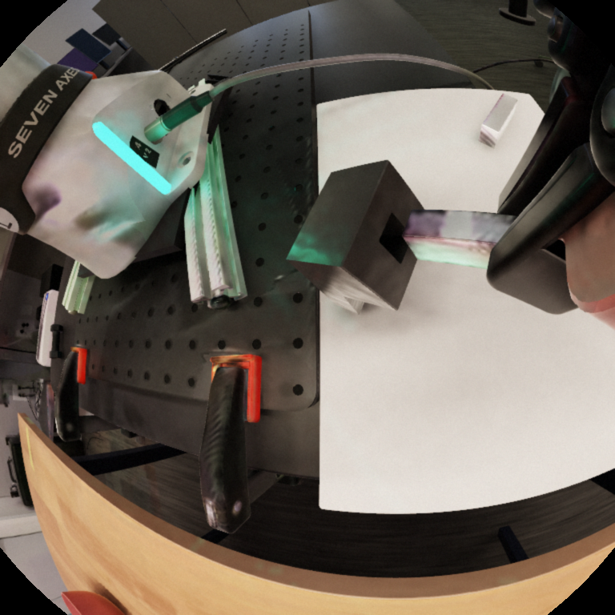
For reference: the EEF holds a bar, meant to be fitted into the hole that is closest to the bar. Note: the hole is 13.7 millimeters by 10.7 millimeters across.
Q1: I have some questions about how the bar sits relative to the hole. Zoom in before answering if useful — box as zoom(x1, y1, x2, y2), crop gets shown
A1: zoom(280, 110, 470, 300)
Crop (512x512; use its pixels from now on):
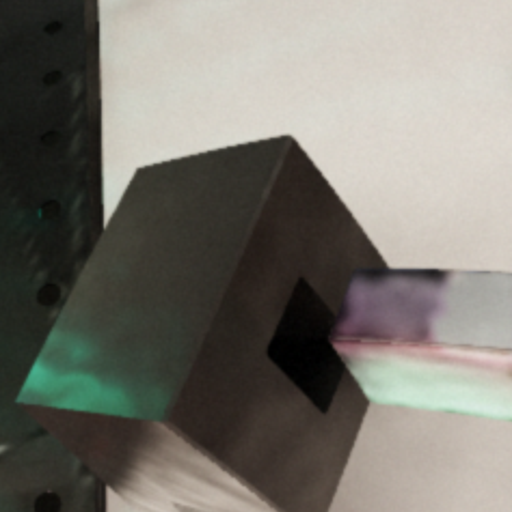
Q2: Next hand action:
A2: Swing the bar's tail end 6 degrees to the near side, pivoting on its leading end. Shift the bar 1.4 mm toward the bottom of the picture and 3.7 mm to the far side. Then guide it straight in.
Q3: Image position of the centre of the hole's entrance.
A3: (313, 346)
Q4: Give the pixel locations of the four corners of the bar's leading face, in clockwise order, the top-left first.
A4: (351, 263), (391, 333), (369, 405), (325, 339)
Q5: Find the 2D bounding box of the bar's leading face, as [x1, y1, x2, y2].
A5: [325, 263, 391, 405]
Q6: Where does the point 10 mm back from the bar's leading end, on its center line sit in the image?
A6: (454, 343)
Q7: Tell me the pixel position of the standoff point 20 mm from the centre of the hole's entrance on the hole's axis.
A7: (478, 359)
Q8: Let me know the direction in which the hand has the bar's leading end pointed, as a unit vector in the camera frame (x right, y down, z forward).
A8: [-0.66, -0.20, 0.72]
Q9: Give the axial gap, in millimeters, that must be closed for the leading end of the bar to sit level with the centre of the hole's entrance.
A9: 8.6 mm
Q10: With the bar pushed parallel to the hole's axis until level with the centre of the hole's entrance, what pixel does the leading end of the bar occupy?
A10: (294, 333)
